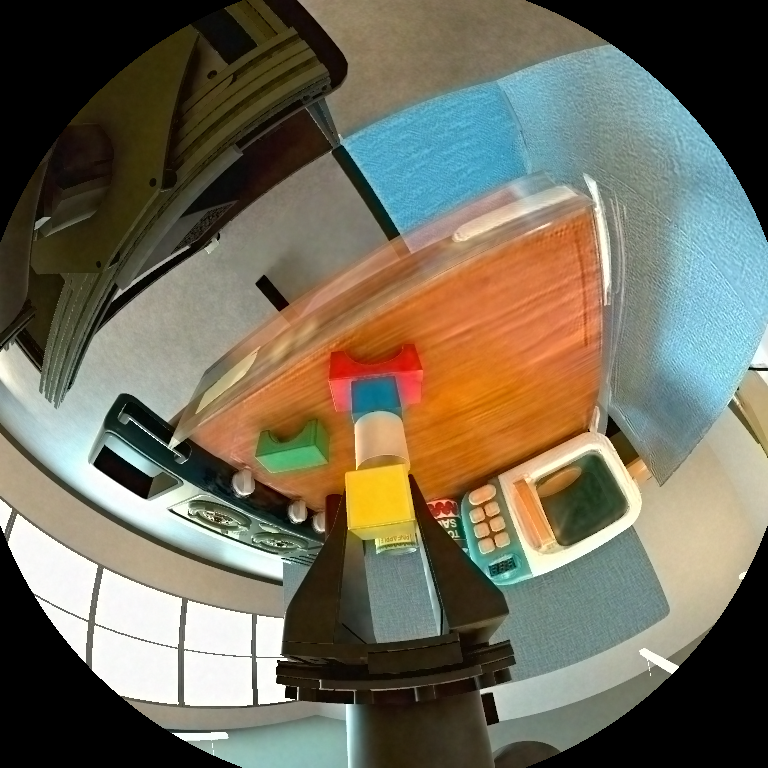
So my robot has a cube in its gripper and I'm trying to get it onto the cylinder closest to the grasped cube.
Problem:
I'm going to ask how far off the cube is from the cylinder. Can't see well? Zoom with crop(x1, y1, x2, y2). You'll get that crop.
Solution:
crop(340, 430, 470, 560)
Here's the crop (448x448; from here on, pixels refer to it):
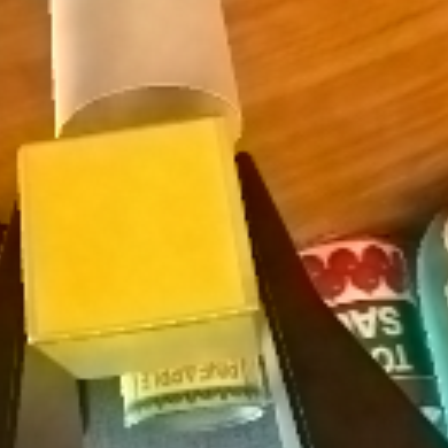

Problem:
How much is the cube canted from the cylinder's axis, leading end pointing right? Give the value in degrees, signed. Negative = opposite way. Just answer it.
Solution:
-0.9

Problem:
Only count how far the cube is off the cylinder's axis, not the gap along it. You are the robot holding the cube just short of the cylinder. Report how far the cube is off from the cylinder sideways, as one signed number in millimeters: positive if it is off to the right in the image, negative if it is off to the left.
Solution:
-2.4 mm

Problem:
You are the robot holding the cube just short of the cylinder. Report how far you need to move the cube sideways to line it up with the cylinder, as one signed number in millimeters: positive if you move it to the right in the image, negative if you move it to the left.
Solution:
+2.4 mm

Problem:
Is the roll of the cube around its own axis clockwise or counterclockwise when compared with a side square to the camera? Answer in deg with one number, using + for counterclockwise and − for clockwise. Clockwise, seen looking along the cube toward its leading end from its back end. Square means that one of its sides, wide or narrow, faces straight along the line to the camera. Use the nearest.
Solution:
6.5

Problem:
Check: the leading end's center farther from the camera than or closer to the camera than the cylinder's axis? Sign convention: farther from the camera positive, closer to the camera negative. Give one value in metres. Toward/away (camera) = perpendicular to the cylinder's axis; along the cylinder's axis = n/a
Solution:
-0.0026

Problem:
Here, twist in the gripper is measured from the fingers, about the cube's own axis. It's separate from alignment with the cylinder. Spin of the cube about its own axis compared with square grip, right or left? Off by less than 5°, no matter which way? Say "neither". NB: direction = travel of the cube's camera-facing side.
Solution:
neither

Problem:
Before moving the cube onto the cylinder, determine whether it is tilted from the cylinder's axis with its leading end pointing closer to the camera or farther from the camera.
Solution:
Closer

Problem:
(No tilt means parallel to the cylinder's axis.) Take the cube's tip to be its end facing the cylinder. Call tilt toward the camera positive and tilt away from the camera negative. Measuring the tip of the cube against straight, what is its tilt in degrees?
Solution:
+6.8°
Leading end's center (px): [137, 166]
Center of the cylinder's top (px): [150, 138]
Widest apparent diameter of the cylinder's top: 187 px
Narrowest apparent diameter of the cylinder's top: 95 px
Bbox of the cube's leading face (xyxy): [14, 106, 240, 213]
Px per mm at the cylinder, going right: 6.6
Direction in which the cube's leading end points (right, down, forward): [-0.12, -0.74, 0.66]
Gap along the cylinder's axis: 0.0062 m
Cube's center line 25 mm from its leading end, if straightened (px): [153, 323]
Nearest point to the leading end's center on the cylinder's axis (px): [154, 173]
